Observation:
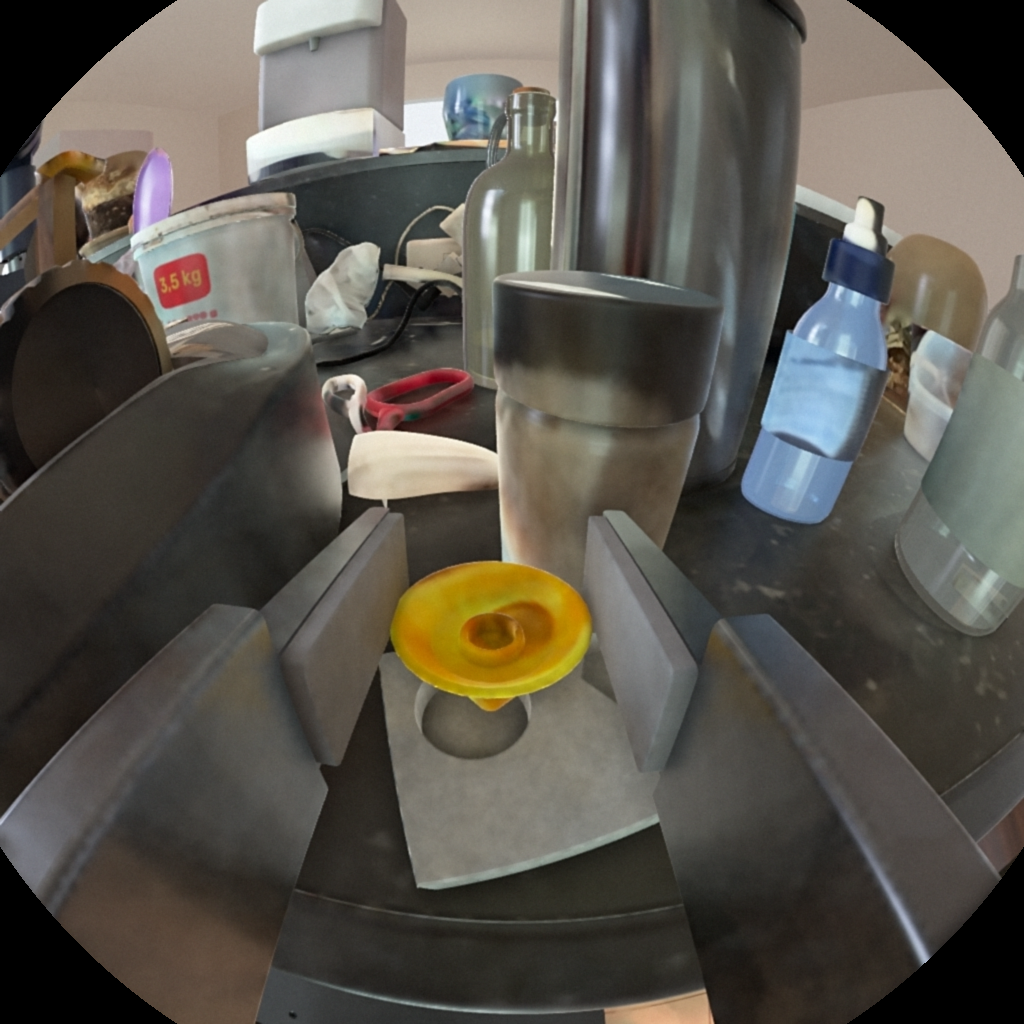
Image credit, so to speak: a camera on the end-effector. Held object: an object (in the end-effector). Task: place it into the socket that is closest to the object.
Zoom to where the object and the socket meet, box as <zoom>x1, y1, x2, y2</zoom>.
<zoom>360, 540, 640, 820</zoom>
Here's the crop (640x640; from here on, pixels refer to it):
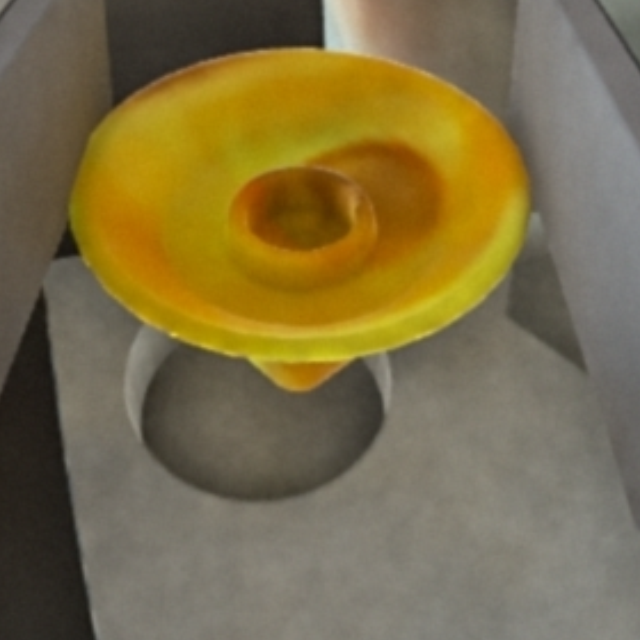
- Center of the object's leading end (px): (301, 311)
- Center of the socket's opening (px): (256, 378)
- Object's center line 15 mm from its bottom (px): (299, 191)
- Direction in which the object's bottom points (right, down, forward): [-0.02, 0.89, 0.45]
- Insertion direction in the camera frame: [-0.02, 0.79, 0.62]
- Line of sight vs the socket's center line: 26°
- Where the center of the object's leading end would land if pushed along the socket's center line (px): (303, 358)

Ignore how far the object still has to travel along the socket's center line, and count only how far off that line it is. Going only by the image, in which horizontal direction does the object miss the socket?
Rightward

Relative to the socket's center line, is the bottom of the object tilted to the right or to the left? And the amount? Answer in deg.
Left, 1°

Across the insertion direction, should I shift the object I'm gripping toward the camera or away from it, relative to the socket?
I should shift it toward the camera.

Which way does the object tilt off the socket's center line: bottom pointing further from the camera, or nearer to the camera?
Nearer

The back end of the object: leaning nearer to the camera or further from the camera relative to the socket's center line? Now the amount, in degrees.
Further, 11°
